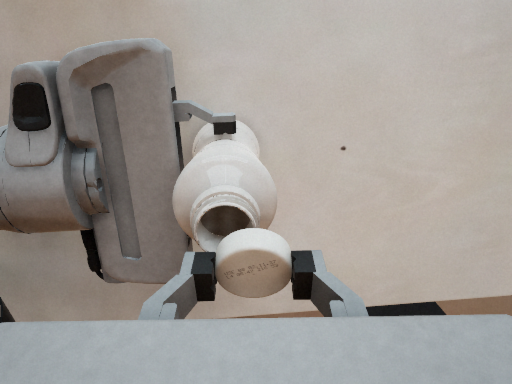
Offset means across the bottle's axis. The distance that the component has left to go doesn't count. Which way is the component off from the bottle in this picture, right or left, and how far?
Right, 14.0 mm
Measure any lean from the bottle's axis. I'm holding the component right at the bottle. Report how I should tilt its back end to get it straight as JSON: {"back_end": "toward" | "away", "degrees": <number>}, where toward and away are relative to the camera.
{"back_end": "toward", "degrees": 15}
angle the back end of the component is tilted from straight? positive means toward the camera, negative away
-15°
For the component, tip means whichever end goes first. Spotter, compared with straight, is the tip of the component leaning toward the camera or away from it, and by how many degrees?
Toward the camera, 15°
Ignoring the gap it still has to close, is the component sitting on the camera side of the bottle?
No
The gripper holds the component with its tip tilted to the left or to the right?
The tip is tilted to the right.
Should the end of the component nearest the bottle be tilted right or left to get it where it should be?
left
